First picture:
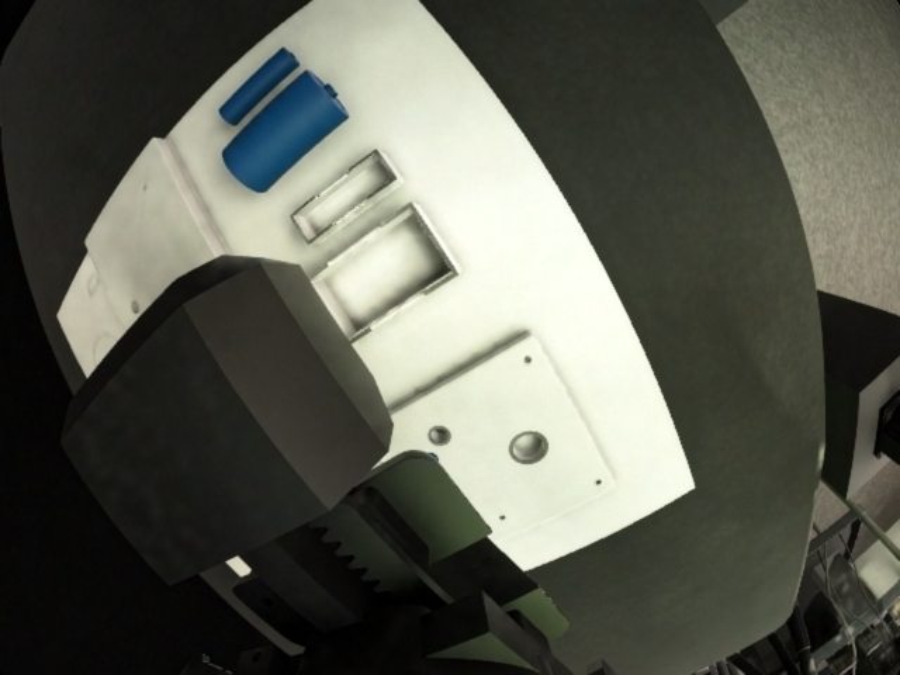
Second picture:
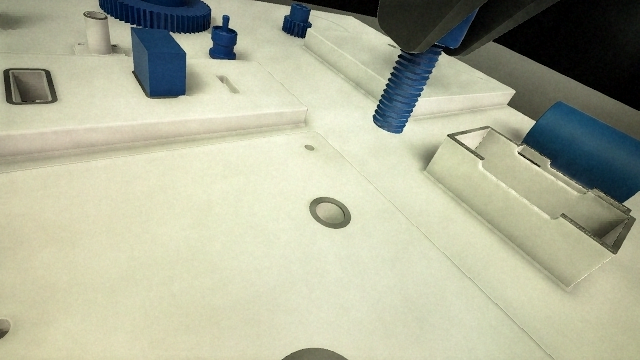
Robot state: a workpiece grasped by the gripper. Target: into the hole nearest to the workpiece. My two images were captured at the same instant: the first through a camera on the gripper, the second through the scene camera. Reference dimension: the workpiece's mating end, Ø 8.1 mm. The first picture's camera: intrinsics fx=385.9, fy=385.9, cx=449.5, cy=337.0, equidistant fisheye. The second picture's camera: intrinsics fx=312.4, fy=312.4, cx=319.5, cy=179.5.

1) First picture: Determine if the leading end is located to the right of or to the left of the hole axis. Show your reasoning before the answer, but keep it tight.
Leading end at (430, 459), hole at (439, 435)
Gap along the axis ≈ 30.2 mm
Pushed straight in, it lands at (437, 428)
Its miss has a component of 3.8 px to the left
Scale that way ≈ 1.86 px/mm
Offset = 3.8 / 1.86 = 2.0 mm
So: left
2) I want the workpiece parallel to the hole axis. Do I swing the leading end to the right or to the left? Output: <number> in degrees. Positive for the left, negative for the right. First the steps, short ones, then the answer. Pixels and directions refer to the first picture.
Leading end at (430, 459)
10 mm back along its center line: (426, 471)
If it were straight, that would be at (427, 471)
The difference has a component of 0.7 px to the left
At about 2.26 px/mm, that's 0.7 / 2.26 = 0.3 mm
Its back end leans asin(0.3 / 10) = 2° that way, so its leading end points to the right
So: 2
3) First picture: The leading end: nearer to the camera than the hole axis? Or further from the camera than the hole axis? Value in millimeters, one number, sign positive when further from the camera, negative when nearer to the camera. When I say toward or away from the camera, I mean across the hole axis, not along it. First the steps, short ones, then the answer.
The first picture: leading end at (430, 459), hole at (439, 435)
The second picture: leading end at (387, 124), hole at (330, 211)
Let g be the gap along the axis, d the offset away from the first picture's camera, and s the offset to the right in the first picture
s ≈ -2.0 mm
In the first picture it looks 11.8 mm out along the axis: 0.52 g + 0.85 d + 0.01 s = 11.8
In the second picture it looks 24.4 mm out along the axis: 0.75 g - 0.12 d - 0.65 s = 24.4
Solving: g = 30.1 mm, d = -4.5 mm
So: -4.5
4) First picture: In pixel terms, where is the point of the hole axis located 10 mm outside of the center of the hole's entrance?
(437, 445)
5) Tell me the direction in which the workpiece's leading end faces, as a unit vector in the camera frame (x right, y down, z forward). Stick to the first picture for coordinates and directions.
[0.11, -0.27, 0.96]
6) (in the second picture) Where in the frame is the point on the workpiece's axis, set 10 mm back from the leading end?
(405, 84)
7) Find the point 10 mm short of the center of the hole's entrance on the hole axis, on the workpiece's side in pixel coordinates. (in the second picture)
(341, 186)
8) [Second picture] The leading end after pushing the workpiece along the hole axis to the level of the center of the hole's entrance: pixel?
(345, 211)
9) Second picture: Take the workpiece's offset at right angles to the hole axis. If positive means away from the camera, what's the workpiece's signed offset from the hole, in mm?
+2.9 mm
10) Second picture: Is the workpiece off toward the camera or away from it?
away
